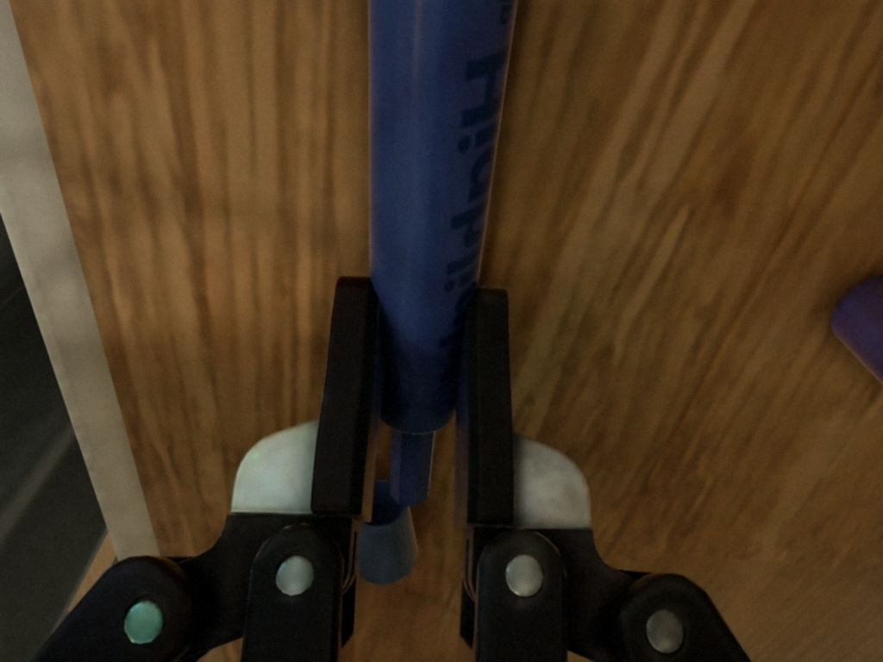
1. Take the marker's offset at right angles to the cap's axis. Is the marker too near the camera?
Yes
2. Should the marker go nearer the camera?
No
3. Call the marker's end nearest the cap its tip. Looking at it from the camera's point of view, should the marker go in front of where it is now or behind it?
behind
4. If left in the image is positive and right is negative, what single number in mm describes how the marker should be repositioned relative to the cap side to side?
+7.5 mm
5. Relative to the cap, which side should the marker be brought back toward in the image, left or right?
Left
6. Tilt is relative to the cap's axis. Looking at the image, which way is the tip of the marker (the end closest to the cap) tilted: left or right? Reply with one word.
left
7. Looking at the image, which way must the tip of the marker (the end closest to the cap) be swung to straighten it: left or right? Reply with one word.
right
